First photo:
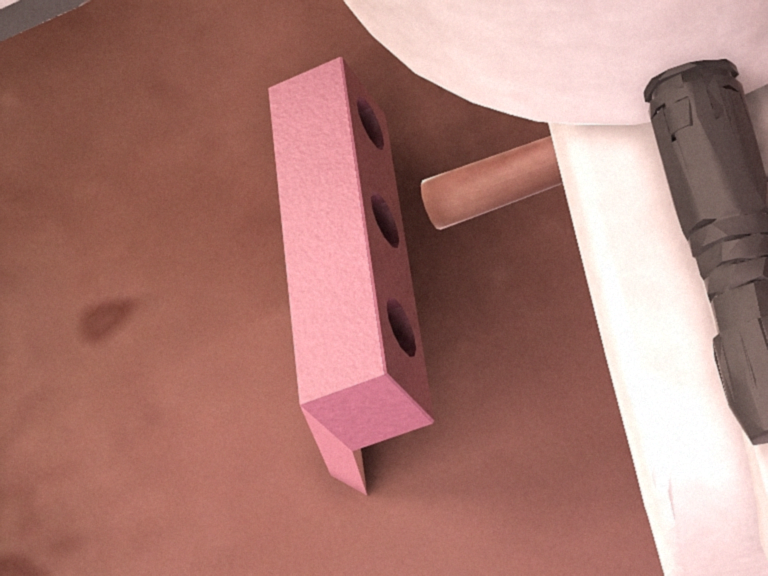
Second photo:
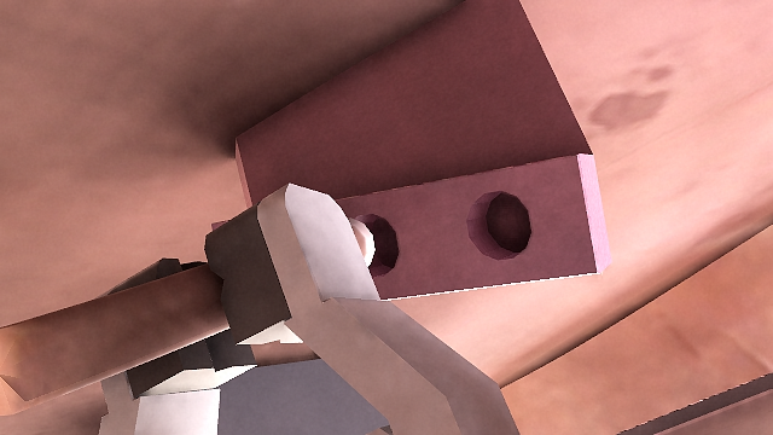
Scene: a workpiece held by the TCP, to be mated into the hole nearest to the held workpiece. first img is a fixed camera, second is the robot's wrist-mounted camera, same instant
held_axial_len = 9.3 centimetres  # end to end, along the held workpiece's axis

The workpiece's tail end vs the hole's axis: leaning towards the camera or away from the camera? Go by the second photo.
Towards

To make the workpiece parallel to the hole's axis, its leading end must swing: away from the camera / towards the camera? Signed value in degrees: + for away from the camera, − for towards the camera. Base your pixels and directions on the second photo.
-3

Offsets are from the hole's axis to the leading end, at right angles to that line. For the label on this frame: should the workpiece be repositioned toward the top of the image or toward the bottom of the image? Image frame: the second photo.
Bottom

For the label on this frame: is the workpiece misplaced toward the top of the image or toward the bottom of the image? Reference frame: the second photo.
Top

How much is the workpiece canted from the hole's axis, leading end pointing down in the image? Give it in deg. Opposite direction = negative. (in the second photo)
0
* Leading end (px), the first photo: [431, 204]
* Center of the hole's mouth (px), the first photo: [385, 219]
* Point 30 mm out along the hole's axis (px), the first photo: [506, 172]
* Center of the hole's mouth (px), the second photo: [370, 246]
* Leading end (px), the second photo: [348, 246]
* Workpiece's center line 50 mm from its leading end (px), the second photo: [218, 273]
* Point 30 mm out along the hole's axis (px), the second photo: [304, 261]
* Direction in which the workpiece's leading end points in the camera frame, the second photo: [0.34, -0.04, 0.94]
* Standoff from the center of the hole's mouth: 11 mm
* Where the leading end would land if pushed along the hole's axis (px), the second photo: [370, 241]
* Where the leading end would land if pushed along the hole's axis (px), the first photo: [387, 222]

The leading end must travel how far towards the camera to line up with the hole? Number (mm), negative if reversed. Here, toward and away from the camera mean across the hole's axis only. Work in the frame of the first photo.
1

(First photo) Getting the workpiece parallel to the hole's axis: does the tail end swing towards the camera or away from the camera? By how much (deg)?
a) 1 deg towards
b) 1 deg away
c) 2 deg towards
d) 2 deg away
d
